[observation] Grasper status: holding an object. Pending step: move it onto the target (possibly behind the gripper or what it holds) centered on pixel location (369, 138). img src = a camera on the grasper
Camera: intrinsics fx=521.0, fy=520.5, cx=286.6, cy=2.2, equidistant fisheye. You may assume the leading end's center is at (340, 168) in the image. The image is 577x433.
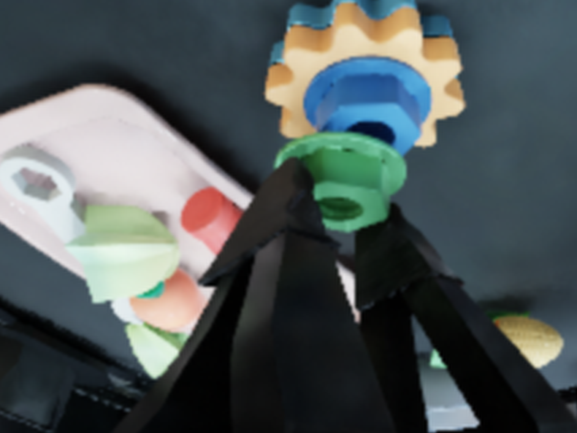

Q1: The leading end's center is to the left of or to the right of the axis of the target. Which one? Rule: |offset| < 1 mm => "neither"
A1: Left
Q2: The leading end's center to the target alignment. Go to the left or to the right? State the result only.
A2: Right
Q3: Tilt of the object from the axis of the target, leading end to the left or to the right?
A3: Right
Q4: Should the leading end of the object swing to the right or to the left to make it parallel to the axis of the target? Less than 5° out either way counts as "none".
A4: none
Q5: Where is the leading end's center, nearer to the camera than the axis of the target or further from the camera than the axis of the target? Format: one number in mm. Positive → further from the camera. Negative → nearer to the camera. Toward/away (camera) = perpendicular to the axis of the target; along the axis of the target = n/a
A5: 11
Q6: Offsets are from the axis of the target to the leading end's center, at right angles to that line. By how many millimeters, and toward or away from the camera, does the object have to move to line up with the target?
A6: 11 mm toward the camera.
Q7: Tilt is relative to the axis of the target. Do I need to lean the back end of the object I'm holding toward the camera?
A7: Yes.
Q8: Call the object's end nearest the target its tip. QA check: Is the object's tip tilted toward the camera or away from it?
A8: The tip is tilted 4° toward the camera.
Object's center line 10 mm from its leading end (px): (337, 201)
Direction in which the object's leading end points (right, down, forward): [0.13, -0.64, 0.76]
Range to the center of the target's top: 13.2 cm
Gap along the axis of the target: 2 mm
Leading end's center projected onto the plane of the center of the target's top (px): (340, 163)
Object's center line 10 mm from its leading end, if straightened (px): (339, 199)
